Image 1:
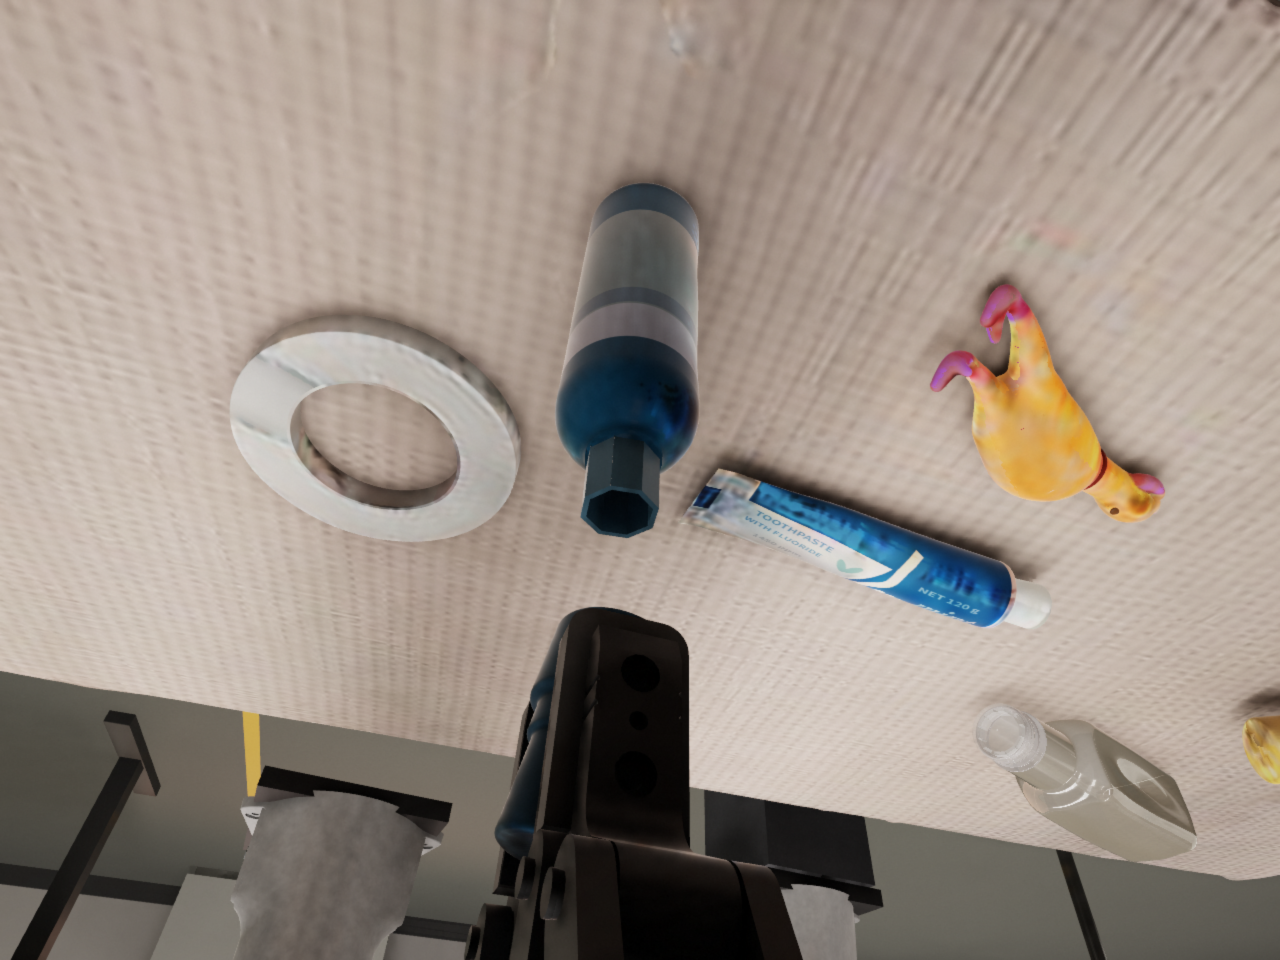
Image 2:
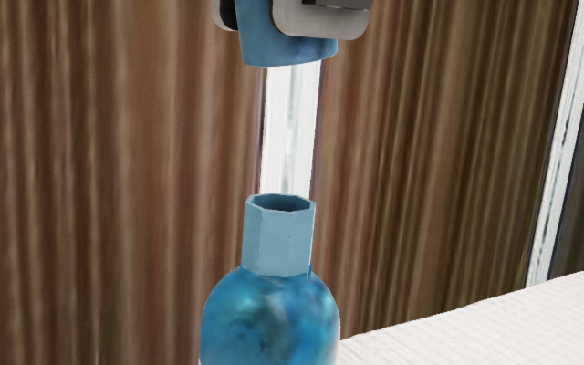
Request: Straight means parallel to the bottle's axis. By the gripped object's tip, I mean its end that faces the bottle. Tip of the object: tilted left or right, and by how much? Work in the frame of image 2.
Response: Right by 11°

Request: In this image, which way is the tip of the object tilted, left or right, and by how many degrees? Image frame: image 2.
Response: Right, 11 degrees

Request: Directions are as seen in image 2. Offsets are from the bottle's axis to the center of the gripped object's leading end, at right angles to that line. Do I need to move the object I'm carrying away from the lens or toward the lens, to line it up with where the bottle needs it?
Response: I need to move it toward the lens.

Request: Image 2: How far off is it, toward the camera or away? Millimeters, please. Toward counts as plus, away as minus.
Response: -2.6 mm

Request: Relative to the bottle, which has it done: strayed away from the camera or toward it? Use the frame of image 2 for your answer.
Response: away

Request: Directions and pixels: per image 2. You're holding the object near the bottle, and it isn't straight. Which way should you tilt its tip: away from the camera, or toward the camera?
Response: toward

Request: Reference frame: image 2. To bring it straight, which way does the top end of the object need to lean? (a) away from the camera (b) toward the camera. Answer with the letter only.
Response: a
